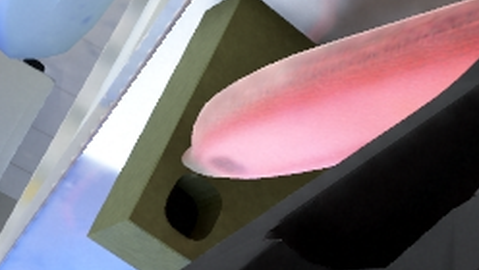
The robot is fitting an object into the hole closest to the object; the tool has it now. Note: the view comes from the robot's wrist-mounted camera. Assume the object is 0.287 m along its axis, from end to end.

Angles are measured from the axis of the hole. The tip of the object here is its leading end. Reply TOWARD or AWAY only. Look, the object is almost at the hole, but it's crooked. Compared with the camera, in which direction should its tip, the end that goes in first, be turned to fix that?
TOWARD

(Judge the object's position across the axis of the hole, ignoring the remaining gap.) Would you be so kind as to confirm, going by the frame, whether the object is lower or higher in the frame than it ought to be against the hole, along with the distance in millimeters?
Higher, 10.1 mm

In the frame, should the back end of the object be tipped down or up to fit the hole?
up

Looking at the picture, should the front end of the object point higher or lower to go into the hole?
lower

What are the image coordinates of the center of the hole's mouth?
(193, 206)

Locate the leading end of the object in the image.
(191, 159)

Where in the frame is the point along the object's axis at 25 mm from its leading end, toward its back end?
(244, 140)

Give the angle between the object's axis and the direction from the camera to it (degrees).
28

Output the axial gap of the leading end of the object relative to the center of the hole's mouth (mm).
3.1

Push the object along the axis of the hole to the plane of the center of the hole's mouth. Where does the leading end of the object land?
(184, 162)
